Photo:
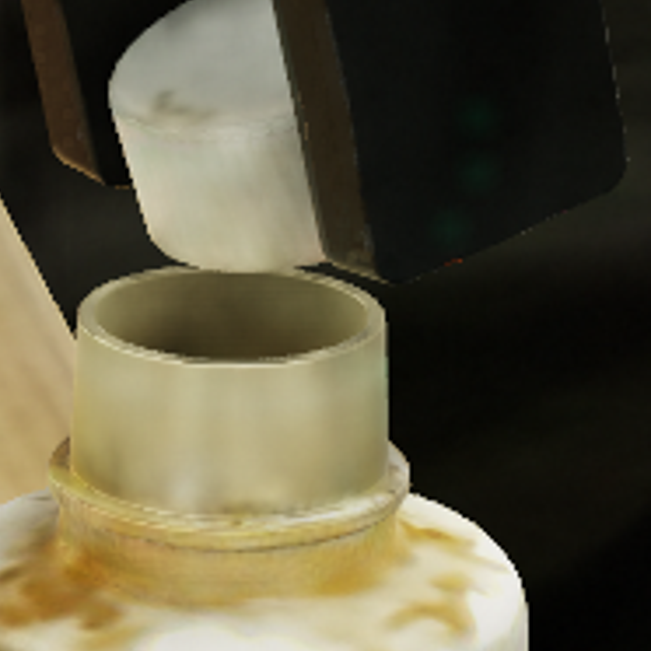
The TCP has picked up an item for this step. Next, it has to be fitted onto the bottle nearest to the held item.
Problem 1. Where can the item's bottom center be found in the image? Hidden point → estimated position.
(333, 175)

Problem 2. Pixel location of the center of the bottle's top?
(231, 311)

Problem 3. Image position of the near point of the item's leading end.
(342, 261)

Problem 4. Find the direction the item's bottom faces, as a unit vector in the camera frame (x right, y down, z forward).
[0.32, 0.84, 0.44]

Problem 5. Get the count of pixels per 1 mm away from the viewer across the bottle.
4.7

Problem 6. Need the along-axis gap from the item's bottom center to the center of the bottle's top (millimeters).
7

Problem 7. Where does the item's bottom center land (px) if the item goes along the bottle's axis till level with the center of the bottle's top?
(332, 275)

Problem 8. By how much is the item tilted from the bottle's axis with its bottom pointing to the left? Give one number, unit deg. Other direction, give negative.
-17

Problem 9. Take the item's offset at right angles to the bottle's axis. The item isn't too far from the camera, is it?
Yes, it is.

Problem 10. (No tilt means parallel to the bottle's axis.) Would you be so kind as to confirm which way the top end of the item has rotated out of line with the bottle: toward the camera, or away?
Toward

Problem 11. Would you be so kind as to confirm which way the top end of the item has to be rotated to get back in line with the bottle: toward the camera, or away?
Away

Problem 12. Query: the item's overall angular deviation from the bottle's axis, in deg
19
